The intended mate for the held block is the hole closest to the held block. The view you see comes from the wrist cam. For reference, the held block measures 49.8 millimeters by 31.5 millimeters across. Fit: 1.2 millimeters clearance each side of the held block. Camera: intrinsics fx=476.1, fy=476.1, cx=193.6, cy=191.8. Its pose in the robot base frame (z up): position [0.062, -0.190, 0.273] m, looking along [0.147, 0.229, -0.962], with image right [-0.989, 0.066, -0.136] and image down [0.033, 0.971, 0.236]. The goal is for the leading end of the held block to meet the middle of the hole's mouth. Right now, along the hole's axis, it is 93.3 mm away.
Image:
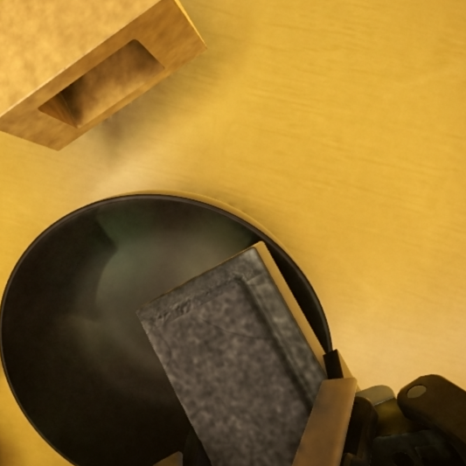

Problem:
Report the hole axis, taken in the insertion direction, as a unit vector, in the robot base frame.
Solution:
[0.46, -0.80, -0.39]
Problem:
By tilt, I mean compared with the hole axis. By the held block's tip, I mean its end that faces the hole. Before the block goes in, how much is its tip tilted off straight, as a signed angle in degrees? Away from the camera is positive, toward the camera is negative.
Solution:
-7°
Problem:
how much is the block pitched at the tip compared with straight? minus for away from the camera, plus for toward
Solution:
+7°
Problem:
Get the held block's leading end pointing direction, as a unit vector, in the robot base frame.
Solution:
[0.46, -0.84, -0.28]
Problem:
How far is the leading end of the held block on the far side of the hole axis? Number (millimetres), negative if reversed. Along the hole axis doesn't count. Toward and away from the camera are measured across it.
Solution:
-6
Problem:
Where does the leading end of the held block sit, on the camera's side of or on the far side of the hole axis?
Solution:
camera's side
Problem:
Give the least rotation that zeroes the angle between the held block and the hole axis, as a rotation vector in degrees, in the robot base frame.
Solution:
[6, 3, 2]
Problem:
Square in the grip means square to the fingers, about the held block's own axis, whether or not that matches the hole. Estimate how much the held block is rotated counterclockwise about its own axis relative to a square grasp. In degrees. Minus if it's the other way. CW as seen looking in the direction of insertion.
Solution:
-1
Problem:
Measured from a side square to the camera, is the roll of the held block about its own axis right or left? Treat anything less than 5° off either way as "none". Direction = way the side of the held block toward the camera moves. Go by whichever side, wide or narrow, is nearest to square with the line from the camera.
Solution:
left
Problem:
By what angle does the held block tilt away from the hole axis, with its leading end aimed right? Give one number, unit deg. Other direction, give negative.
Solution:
0
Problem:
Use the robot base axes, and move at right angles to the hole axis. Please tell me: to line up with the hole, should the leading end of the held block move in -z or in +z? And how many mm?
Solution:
5 mm -z
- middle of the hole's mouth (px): (103, 87)
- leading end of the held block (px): (201, 273)
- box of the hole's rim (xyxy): [35, 37, 165, 129]
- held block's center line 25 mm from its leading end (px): (233, 333)
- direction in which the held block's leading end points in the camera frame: [-0.47, -0.87, 0.14]
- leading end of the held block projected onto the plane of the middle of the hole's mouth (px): (101, 80)
